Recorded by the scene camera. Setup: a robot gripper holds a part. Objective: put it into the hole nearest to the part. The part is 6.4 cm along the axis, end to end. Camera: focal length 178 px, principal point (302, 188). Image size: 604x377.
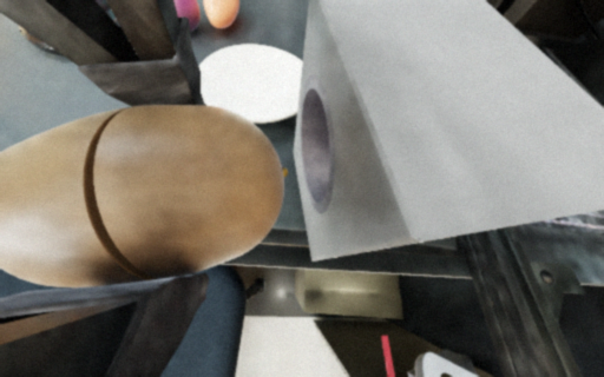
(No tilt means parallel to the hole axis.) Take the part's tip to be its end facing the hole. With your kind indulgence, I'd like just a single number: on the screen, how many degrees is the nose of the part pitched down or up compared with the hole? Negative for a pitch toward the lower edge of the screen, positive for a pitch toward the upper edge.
+5°
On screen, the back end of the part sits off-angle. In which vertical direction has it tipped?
Down
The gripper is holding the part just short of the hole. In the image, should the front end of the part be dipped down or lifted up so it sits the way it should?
down
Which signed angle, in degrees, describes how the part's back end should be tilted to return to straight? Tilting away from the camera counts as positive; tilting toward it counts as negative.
-3°
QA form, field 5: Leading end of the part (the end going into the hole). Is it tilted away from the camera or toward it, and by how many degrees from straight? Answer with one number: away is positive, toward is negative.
-3°
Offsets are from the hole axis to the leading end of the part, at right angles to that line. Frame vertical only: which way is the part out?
Toward the bottom
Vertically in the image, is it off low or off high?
Low
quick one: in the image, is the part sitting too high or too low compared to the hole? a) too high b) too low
b
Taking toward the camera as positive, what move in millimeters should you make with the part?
-23.7 mm
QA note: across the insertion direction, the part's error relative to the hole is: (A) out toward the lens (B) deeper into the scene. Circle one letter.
A
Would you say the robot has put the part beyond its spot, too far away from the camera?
No
